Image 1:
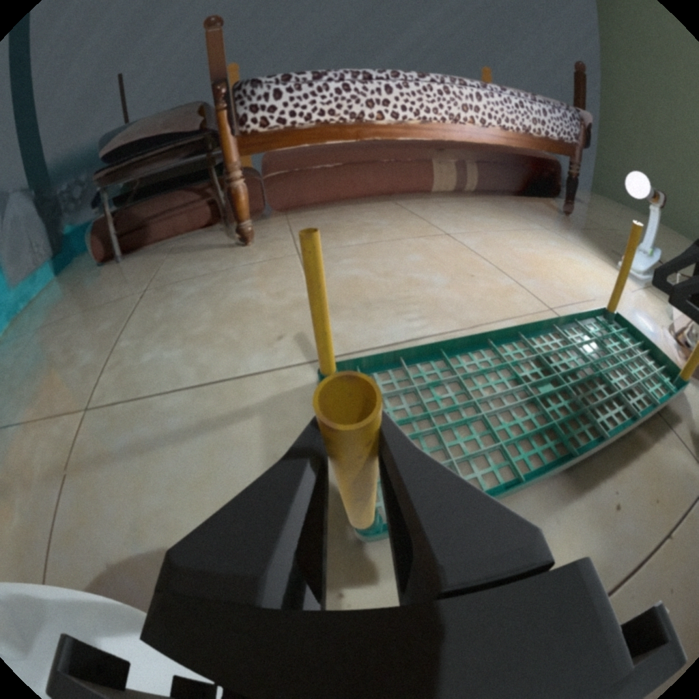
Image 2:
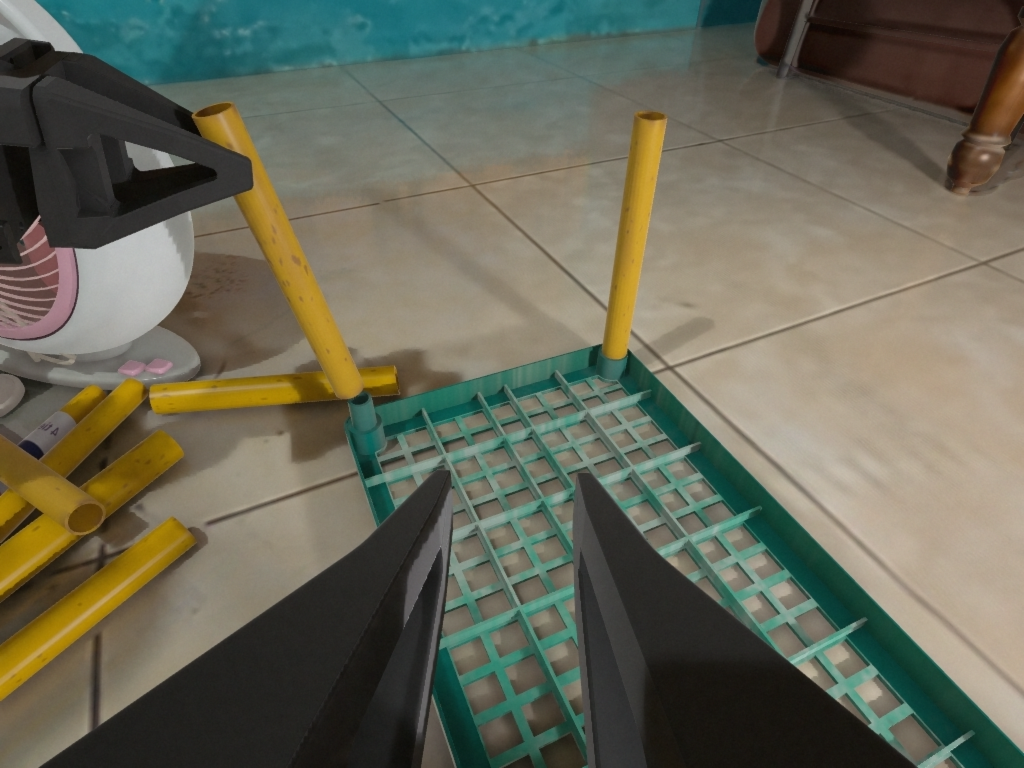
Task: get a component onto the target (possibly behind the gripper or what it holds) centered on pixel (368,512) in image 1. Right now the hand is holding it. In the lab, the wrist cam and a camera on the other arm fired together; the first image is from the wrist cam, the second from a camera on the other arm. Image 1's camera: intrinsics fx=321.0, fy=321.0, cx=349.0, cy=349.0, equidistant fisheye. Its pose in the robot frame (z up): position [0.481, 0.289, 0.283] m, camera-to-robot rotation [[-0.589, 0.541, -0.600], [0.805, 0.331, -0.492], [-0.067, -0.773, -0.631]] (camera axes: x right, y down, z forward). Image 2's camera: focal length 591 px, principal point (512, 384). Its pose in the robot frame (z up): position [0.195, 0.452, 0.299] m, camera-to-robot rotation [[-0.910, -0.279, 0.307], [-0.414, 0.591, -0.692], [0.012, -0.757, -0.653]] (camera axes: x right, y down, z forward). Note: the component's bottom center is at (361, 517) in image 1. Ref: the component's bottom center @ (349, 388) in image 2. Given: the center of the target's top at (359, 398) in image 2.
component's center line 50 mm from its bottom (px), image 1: (359, 503)
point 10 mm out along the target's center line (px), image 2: (357, 387)
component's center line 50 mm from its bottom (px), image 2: (320, 329)
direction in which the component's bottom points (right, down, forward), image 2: [0.16, 0.72, 0.68]
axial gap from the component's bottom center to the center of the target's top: 5 mm
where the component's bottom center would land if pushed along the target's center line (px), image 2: (350, 394)
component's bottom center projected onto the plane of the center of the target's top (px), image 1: (361, 519)
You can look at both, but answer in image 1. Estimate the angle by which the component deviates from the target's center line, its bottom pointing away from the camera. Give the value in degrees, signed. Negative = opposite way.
10
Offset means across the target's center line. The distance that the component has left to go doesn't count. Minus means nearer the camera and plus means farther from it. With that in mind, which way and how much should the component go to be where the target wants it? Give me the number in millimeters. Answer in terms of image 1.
+5 mm
